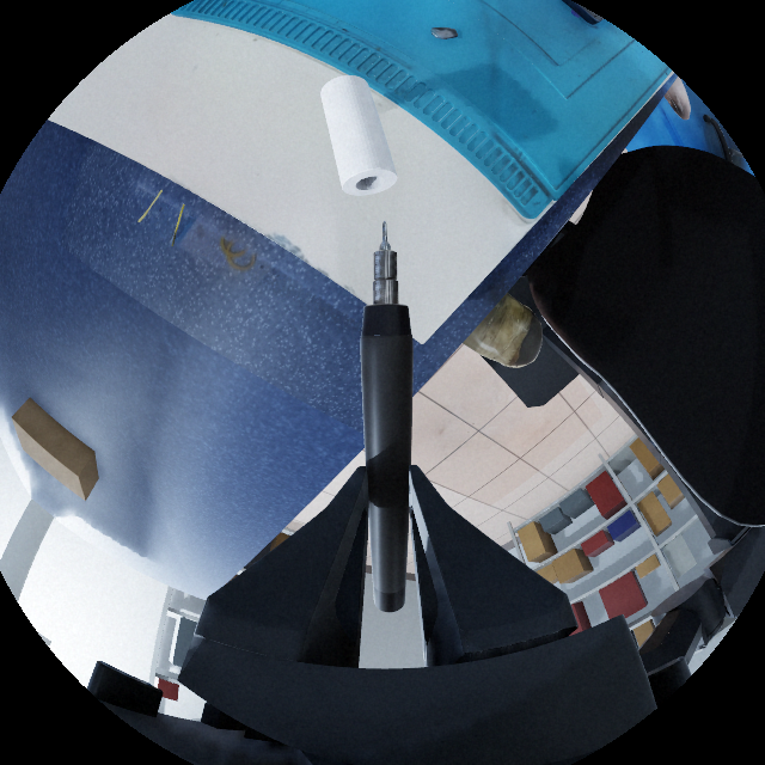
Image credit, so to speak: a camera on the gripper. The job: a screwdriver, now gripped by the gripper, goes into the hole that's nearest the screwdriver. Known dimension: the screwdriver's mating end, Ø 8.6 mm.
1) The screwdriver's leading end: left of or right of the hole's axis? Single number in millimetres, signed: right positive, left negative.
2

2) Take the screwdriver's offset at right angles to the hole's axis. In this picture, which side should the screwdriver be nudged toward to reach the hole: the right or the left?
It should be nudged toward the left.

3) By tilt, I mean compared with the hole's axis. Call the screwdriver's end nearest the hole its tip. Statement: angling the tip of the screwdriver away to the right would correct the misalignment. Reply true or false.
false

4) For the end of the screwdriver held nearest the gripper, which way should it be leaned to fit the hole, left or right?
right
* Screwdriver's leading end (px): (384,220)
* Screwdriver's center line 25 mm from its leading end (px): (385,290)
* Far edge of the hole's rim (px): (371,189)
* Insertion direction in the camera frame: [-0.22, -0.96, -0.19]
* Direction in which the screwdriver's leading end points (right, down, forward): [-0.02, -0.98, -0.21]
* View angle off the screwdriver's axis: 71°
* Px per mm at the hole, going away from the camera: 1.2

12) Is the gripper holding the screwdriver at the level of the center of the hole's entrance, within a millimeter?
No
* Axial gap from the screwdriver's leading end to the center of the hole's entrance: 16 mm
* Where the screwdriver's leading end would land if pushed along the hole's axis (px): (374,182)
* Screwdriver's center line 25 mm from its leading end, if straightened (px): (400,288)
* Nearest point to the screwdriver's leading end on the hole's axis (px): (379,221)
